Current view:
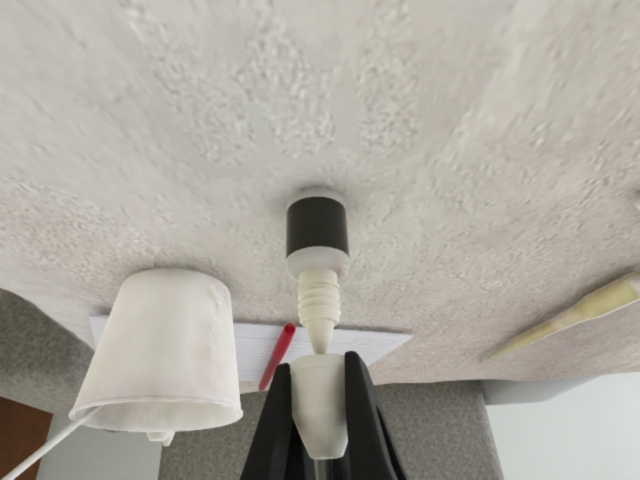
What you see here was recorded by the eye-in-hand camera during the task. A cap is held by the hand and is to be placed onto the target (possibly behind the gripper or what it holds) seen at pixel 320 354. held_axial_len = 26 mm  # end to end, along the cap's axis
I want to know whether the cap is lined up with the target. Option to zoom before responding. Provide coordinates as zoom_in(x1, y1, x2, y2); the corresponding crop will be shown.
zoom_in(260, 320, 420, 480)
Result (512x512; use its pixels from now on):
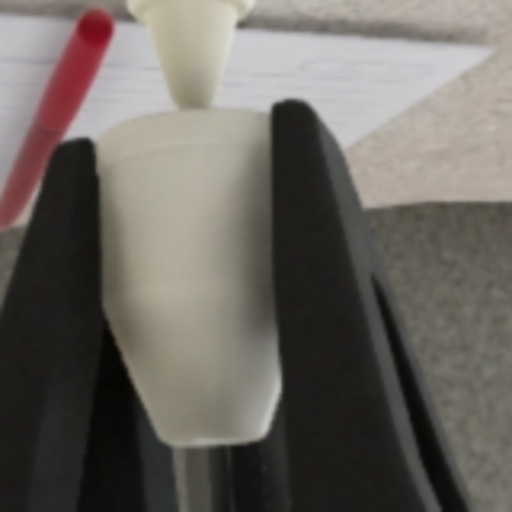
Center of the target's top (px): (194, 109)
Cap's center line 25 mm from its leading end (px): (213, 432)
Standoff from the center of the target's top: 2 mm
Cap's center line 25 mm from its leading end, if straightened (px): (215, 432)
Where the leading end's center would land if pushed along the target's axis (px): (196, 114)
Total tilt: 0.8°
